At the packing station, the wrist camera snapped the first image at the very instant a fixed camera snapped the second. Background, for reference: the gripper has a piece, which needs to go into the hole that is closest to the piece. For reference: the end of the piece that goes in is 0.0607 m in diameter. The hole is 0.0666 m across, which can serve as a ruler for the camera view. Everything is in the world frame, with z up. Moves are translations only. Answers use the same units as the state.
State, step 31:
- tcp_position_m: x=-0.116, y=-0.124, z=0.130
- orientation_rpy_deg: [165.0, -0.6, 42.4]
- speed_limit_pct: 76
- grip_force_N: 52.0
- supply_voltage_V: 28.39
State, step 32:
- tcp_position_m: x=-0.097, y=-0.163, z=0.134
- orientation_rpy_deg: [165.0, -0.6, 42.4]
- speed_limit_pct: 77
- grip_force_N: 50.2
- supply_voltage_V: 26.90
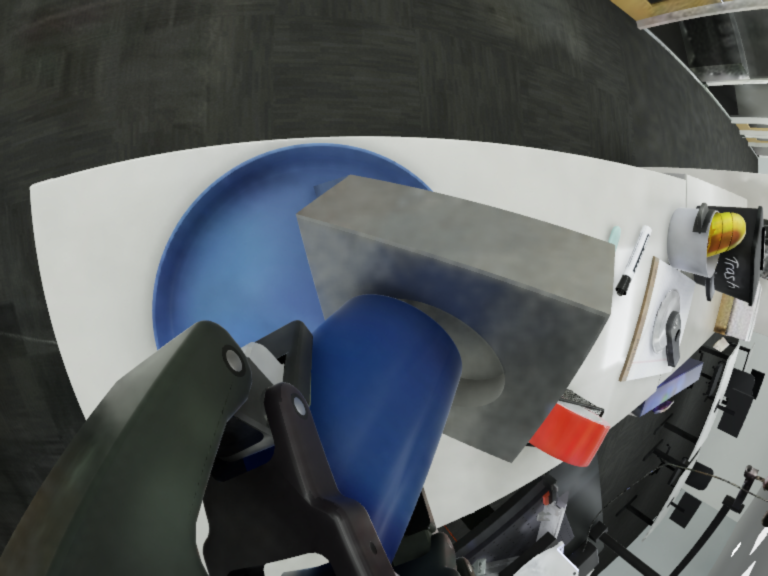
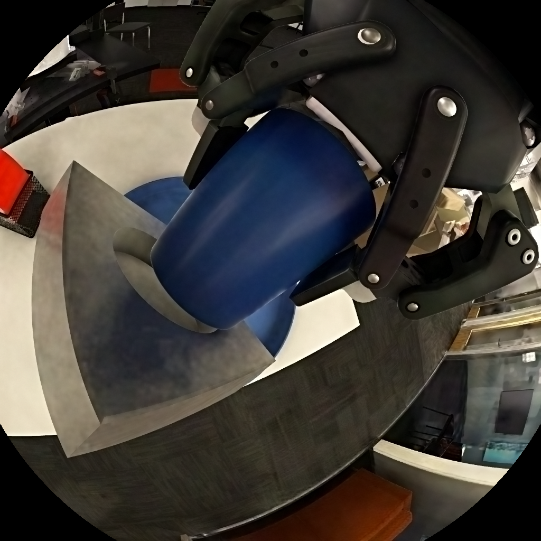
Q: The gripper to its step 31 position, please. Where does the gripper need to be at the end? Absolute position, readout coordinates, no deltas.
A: x=-0.116, y=-0.124, z=0.130
